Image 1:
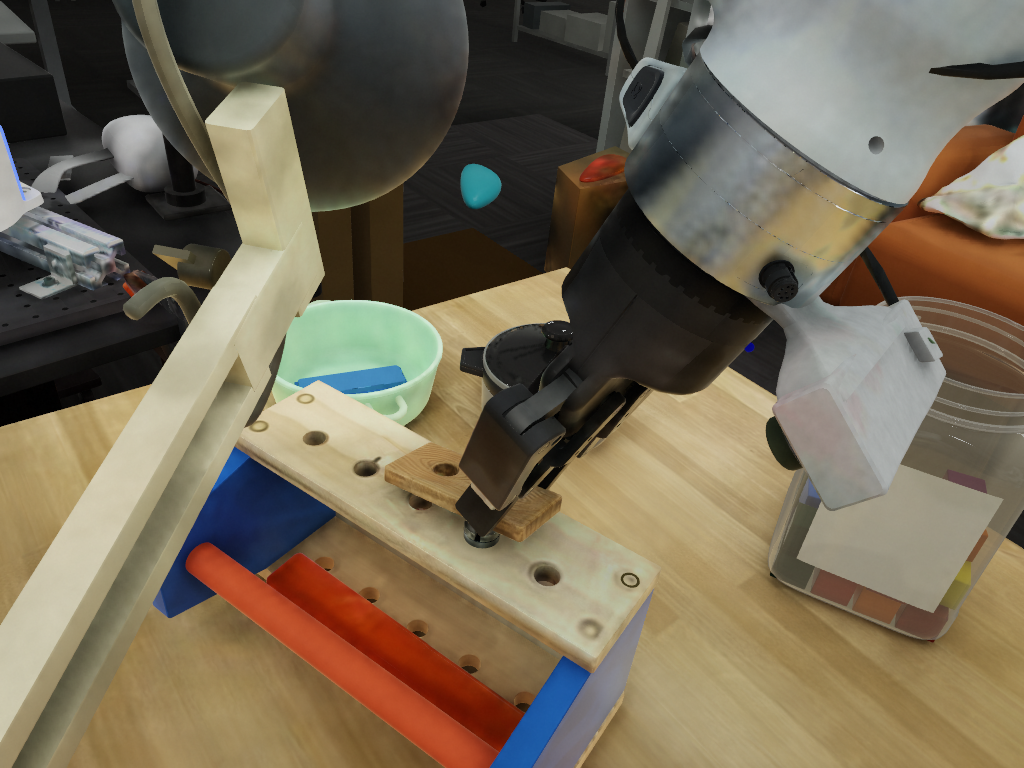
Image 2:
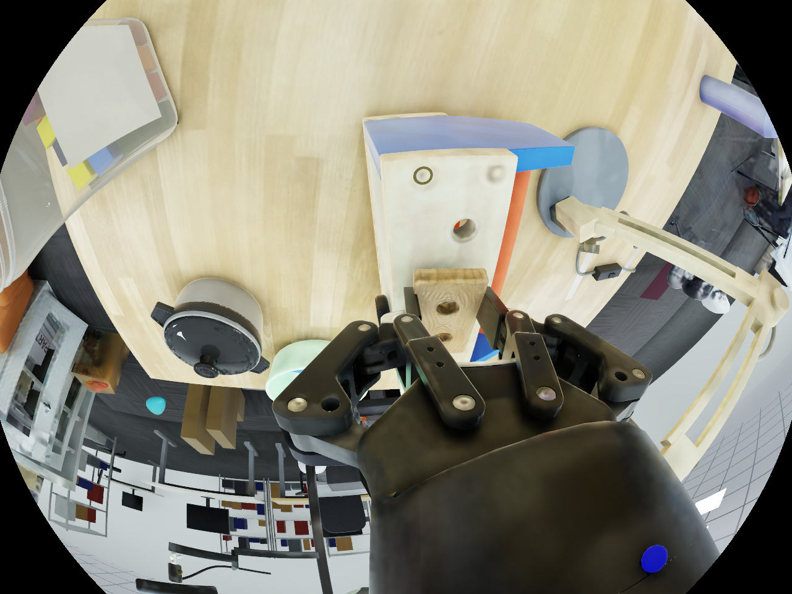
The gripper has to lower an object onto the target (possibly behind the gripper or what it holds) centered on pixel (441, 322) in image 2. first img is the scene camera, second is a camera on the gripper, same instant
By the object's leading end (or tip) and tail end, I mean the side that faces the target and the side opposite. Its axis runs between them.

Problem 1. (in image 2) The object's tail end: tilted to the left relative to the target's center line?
Yes

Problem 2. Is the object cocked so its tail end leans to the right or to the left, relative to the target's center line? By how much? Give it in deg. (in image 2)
Left, 11.7°

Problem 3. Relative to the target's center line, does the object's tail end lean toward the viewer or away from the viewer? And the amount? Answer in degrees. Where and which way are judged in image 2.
Away, 3.4°

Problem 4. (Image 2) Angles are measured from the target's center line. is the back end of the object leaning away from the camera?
yes

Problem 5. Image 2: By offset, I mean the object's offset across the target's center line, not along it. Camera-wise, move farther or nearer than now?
Farther

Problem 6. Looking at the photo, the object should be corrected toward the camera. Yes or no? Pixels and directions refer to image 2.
No
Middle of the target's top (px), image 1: [432, 493]
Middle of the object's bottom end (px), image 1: [471, 495]
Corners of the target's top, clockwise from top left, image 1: [228, 429], [318, 378], [664, 565], [596, 659]
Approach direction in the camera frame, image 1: [-0.09, 0.82, 0.57]
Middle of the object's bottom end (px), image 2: [443, 313]
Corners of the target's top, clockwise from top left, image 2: [381, 161], [519, 155], [462, 384], [401, 397]
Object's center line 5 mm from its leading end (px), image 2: [444, 319]
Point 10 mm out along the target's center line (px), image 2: [445, 333]
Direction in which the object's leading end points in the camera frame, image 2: [-0.01, -0.80, 0.60]
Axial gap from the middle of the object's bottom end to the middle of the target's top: 10 mm
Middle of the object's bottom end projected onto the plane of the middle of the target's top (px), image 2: [439, 302]
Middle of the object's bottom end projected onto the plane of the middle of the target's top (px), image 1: [469, 509]

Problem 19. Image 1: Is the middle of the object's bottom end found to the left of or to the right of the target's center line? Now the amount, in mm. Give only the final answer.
Right, 21 mm

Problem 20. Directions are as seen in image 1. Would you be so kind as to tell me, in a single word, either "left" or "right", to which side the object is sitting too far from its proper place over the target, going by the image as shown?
right
